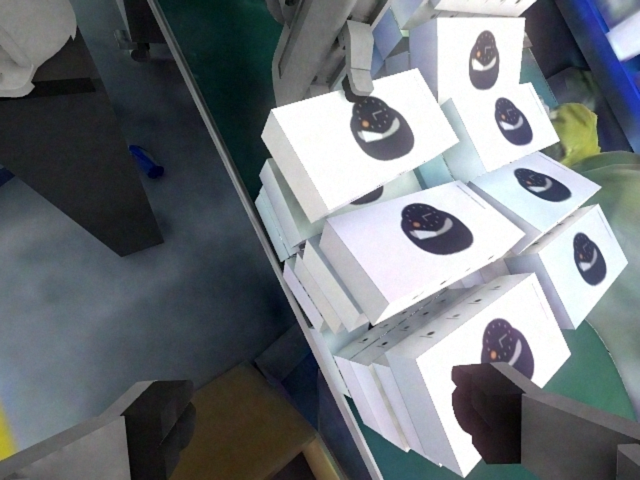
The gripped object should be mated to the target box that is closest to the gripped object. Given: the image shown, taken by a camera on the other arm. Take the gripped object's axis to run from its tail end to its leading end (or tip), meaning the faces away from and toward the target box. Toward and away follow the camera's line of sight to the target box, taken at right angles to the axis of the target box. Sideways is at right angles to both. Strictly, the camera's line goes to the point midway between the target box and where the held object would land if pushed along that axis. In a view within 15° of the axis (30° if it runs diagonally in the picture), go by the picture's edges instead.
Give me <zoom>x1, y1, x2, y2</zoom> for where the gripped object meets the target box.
<zoom>130, 0, 470, 340</zoom>
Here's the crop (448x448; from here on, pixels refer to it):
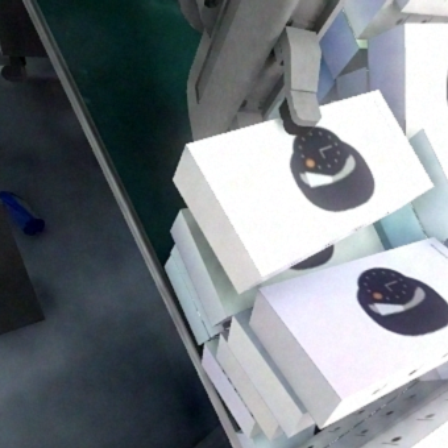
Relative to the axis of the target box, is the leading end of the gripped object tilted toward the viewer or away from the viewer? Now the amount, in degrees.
0.8° away
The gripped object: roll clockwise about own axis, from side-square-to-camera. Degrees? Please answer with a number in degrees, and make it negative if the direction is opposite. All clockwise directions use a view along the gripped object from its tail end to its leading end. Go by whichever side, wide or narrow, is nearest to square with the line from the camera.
16.3
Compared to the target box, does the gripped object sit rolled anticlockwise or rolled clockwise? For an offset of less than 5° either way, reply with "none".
anticlockwise
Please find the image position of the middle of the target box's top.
(296, 234)
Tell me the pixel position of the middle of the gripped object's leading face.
(301, 196)
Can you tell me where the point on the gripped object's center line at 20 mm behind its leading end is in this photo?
(317, 180)
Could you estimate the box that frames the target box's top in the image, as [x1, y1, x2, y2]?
[179, 171, 387, 317]
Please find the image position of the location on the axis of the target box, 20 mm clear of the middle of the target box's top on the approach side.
(310, 222)
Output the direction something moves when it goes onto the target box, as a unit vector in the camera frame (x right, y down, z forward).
[-0.41, 0.22, 0.89]
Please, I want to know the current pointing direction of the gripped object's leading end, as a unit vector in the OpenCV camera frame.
[-0.39, 0.22, 0.89]
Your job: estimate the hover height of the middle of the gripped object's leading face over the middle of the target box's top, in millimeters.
27.8
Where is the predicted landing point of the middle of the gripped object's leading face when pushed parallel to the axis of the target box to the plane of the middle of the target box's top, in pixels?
(282, 215)
